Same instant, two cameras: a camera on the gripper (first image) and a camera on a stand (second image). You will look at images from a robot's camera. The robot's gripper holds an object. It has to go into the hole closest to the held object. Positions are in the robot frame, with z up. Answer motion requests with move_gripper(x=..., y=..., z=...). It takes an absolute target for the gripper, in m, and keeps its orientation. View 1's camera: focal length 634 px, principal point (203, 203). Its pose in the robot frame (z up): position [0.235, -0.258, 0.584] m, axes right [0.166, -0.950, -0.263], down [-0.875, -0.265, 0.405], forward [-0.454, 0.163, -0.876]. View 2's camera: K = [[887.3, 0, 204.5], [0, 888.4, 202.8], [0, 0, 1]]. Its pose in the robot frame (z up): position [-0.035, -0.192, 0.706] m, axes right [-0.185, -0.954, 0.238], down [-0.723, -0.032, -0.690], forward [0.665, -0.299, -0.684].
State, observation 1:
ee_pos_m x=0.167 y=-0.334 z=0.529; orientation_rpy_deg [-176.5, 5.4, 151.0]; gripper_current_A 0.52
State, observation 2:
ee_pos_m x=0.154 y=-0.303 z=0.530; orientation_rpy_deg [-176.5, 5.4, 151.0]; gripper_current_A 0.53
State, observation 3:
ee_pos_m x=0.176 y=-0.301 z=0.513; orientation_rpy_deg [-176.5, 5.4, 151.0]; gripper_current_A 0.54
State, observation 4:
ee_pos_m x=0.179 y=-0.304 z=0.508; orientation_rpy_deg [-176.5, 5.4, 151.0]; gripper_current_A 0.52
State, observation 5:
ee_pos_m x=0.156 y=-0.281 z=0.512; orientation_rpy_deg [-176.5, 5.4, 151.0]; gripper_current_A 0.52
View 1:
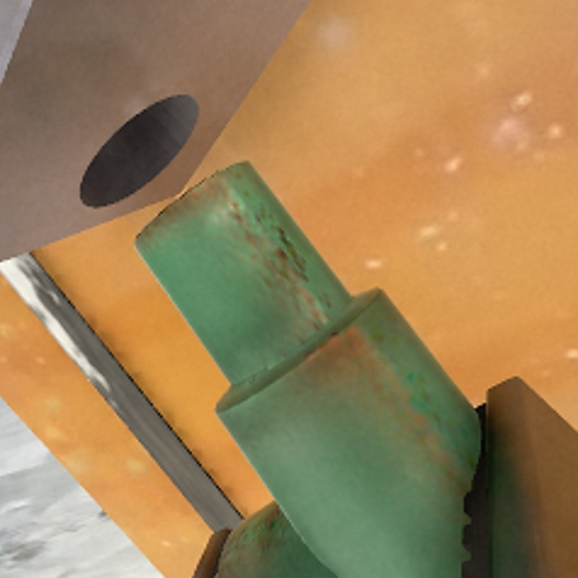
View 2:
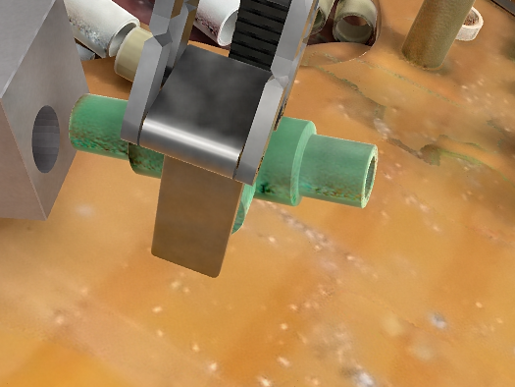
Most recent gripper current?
0.52 A
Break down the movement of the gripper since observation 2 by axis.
x=0.002 y=0.022 z=-0.018
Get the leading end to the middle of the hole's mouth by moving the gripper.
move_gripper(x=0.157, y=-0.270, z=0.502)
